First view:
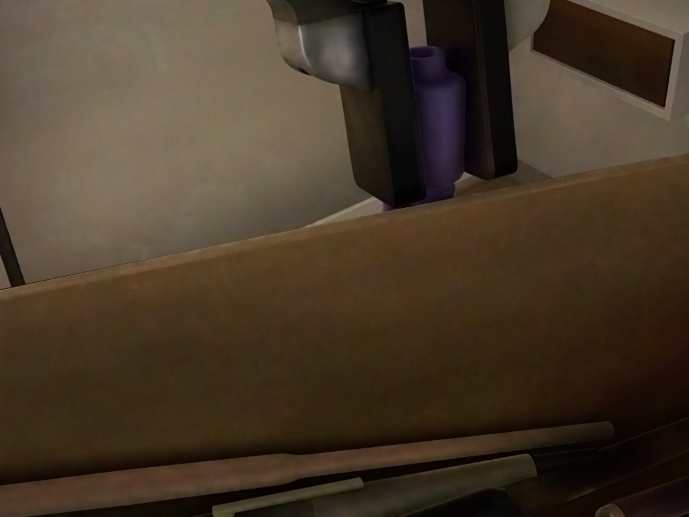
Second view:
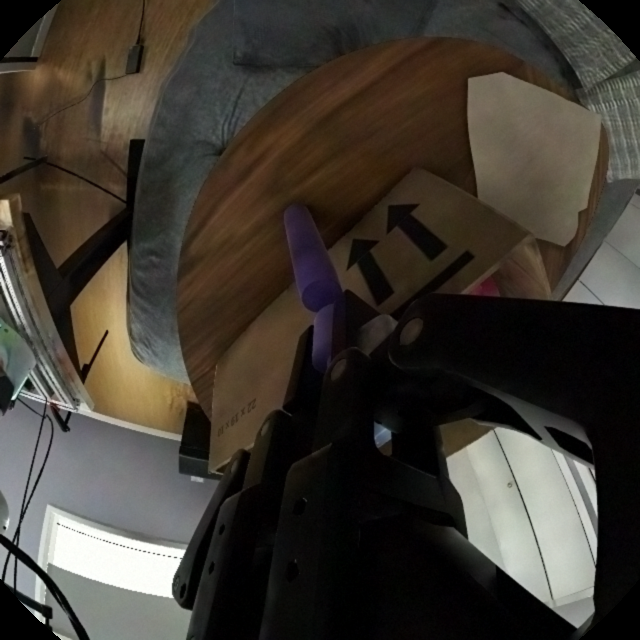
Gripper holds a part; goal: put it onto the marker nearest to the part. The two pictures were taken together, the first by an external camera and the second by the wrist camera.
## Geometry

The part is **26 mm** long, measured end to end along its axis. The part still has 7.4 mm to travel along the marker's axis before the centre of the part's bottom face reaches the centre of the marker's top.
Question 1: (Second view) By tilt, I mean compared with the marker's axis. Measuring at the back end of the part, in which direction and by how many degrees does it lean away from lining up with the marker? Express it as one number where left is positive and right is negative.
+6°
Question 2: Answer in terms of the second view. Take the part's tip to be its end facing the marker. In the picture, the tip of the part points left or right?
right
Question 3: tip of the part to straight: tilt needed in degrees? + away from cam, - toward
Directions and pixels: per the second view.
-6°
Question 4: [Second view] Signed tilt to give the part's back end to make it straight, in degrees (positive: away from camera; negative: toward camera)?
+6°
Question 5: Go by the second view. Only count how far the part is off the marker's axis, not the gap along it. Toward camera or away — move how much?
6.5 mm toward the camera.
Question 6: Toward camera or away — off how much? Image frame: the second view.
6.5 mm away from the camera.
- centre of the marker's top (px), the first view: (419, 185)
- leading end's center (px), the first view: (426, 174)
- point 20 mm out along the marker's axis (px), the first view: (422, 104)
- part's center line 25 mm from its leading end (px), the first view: (420, 57)
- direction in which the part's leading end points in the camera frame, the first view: [0.09, 0.86, 0.50]
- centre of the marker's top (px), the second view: (322, 296)
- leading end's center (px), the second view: (335, 320)
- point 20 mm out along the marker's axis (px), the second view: (332, 334)
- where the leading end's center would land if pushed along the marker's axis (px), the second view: (332, 308)
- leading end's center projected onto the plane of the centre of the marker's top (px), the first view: (424, 203)
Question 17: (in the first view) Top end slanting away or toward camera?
away
